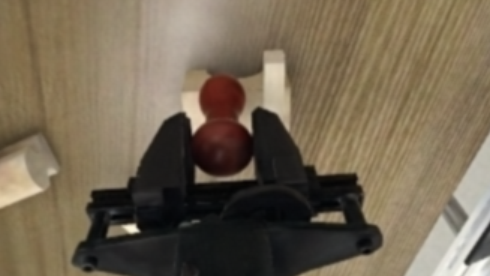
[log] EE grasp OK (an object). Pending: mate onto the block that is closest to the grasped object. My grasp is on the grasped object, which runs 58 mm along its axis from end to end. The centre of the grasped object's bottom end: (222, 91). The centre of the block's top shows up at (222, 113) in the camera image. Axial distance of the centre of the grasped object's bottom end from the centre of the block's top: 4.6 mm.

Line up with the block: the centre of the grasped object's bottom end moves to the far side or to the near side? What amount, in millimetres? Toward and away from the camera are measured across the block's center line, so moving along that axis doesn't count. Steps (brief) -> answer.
Leading end at (222, 91), block at (222, 113)
Gap along the axis ≈ 4.6 mm
Pushed straight on, it lands at (222, 88)
Its miss has a component of 25.5 px to the near side
Scale that way ≈ 1.59 px/mm
Offset = 25.5 / 1.59 = 16.0 mm
Answer: 16.0 mm to the far side
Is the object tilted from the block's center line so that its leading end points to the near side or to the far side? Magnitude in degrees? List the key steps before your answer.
If it were straight, the object would be seen about 27° from end-on
It's seen about 31° from end-on
Its tail end leans 31 - 27 = 4° to the far side, so its leading end points to the near side
Answer: 4° to the near side
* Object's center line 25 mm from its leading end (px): (222, 118)
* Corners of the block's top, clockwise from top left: (180, 92), (262, 88), (262, 133), (186, 137)
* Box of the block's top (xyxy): [180, 88, 262, 137]
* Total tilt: 4°
